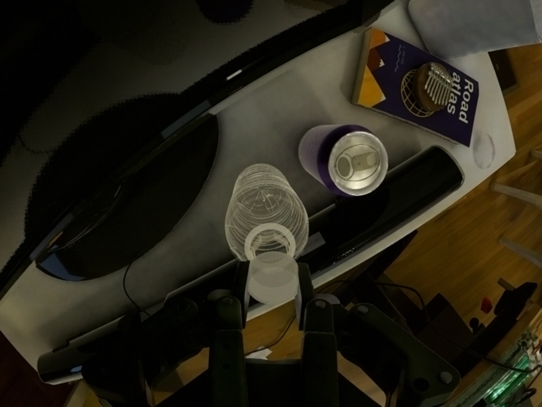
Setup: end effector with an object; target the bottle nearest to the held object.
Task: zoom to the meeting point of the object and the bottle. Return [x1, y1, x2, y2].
[240, 210, 340, 310]
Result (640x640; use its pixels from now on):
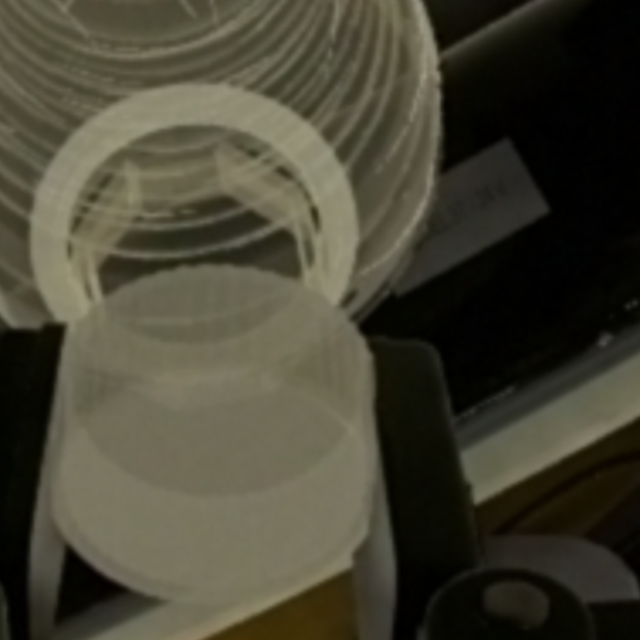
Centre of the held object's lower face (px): [215, 393]
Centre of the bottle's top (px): [202, 299]
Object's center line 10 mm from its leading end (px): [214, 468]
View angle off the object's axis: 40°
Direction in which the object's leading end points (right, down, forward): [0.01, -0.43, 0.90]
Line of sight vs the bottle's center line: 27°
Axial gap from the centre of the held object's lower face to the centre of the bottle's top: 5.0 mm
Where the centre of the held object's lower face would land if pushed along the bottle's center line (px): [211, 366]
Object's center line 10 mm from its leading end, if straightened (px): [224, 451]
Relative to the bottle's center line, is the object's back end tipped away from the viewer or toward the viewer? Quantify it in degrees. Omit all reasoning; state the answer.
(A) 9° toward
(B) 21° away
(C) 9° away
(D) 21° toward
C
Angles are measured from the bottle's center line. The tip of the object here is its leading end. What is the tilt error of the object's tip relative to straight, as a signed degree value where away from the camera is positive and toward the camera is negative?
-9°
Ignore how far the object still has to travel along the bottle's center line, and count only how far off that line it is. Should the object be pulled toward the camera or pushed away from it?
pulled
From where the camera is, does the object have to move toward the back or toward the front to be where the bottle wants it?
front
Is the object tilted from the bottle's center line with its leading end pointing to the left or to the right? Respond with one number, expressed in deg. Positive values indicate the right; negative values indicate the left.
6
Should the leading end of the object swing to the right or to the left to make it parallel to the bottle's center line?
Left
